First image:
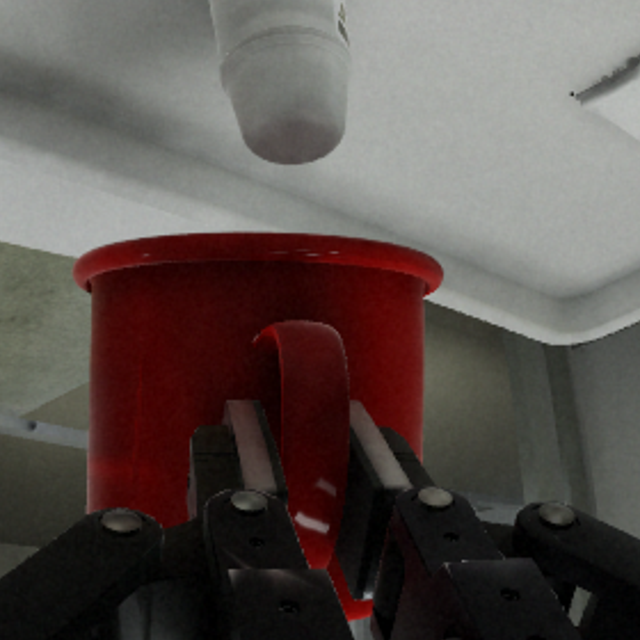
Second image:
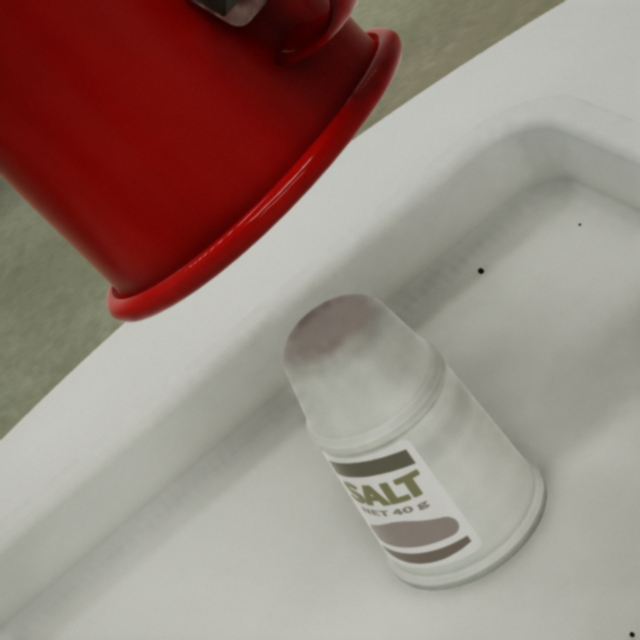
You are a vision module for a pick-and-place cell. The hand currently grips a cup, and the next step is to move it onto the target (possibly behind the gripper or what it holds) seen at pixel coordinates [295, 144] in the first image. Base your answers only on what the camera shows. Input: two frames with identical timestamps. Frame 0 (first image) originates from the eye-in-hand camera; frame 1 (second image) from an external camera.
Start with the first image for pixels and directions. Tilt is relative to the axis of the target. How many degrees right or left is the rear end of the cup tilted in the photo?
4.1° left.

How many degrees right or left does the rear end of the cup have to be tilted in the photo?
4.1° right.

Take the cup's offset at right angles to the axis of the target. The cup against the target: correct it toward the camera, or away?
toward the camera

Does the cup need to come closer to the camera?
Yes.

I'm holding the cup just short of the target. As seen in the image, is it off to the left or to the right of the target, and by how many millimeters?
To the left, 12.3 mm

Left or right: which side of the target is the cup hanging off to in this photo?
left

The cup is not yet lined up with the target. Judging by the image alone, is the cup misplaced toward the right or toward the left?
Toward the left

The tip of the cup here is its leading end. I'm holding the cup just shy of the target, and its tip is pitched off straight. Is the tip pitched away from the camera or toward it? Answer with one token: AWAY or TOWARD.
TOWARD

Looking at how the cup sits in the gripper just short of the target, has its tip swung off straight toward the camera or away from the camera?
Its tip has swung 16.1° toward the camera.

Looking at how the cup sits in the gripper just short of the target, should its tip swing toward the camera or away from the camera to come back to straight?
Its tip should swing 16.1° away from the camera.
